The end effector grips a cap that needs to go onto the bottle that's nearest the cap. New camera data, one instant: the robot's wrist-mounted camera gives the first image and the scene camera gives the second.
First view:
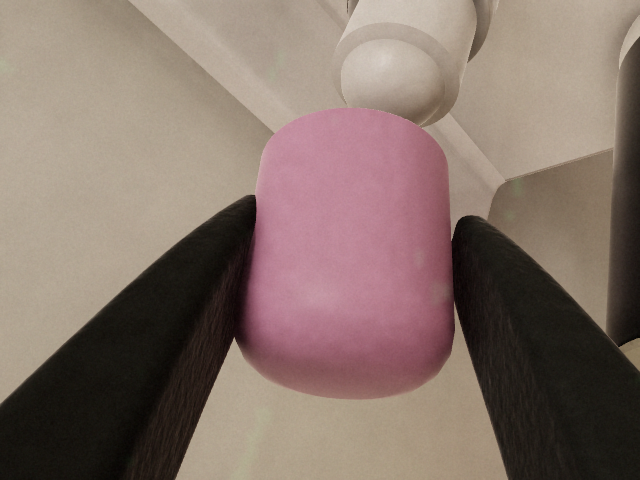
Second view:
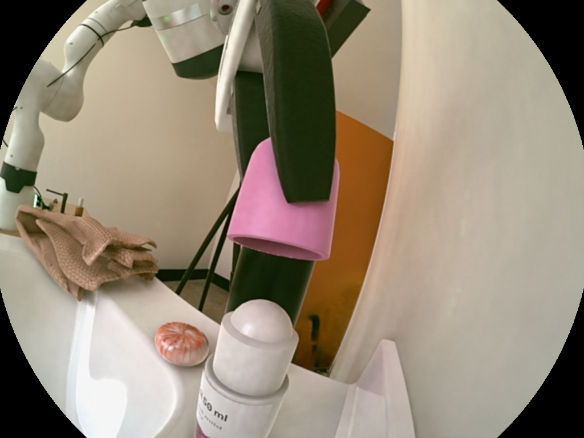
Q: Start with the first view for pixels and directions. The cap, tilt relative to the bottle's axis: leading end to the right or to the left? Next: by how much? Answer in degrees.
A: 13.2° left
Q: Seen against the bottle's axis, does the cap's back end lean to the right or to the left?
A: Right
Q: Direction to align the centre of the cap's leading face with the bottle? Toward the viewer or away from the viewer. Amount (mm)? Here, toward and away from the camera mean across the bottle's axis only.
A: 2 mm away
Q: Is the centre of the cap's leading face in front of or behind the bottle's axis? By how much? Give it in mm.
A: 2 mm in front
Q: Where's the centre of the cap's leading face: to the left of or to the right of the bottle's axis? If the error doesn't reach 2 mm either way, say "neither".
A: neither
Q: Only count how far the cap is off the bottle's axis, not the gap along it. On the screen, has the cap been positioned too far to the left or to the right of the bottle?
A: It has been positioned too far to the left.
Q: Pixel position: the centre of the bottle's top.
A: (380, 114)
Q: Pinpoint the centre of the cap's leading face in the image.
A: (353, 175)
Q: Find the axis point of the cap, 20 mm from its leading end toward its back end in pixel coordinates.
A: (347, 263)
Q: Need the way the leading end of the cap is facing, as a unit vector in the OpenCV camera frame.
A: [0.09, -0.85, 0.52]
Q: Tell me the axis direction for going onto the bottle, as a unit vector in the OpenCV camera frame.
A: [0.31, -0.81, 0.50]
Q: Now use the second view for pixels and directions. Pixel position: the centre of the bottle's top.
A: (268, 302)
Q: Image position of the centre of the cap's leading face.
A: (277, 249)
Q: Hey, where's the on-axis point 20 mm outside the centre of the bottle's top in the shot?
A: (283, 252)
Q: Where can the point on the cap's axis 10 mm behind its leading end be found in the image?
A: (283, 223)
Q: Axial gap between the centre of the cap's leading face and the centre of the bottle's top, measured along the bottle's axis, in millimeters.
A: 20 mm
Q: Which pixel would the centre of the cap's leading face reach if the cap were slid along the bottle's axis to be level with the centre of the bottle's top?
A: (262, 302)
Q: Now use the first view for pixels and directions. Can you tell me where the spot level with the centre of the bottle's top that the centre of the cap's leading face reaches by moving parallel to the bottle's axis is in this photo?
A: (379, 105)
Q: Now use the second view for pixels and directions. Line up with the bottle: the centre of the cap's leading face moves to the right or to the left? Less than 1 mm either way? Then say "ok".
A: Right
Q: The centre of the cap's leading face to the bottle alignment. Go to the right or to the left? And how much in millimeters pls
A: 2 mm right
